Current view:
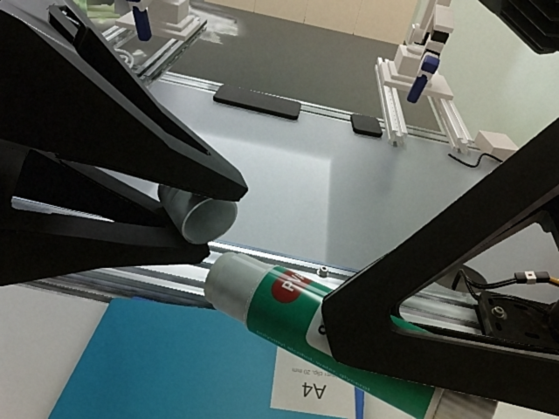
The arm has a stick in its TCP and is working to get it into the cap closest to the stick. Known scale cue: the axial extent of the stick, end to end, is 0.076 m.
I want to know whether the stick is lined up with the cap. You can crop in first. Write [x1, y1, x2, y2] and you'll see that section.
[90, 159, 350, 419]
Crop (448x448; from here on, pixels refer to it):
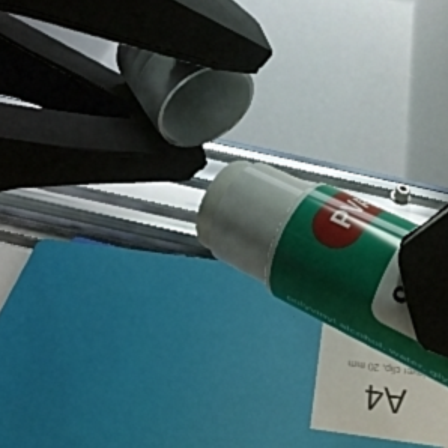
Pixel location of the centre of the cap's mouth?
(207, 106)
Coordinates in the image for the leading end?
(222, 201)
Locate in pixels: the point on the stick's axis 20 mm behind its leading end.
(324, 250)
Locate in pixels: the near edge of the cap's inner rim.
(189, 78)
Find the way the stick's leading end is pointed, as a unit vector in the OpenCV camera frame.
[-0.85, -0.33, 0.41]
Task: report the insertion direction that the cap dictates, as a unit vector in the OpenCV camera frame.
[-0.54, -0.61, 0.59]
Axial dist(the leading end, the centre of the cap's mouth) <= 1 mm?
no
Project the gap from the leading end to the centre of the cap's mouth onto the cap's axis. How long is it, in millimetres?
19.0 mm
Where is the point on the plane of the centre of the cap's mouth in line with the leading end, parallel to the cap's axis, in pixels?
(175, 129)
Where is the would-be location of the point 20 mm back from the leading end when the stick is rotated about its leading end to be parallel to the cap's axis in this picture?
(283, 292)
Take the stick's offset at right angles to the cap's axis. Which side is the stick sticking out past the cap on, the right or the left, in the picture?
left
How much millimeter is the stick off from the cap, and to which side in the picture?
7.2 mm to the left
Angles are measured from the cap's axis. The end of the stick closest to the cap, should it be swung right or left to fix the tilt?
It should be swung right.
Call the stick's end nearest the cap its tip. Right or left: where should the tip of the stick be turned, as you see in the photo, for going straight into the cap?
right
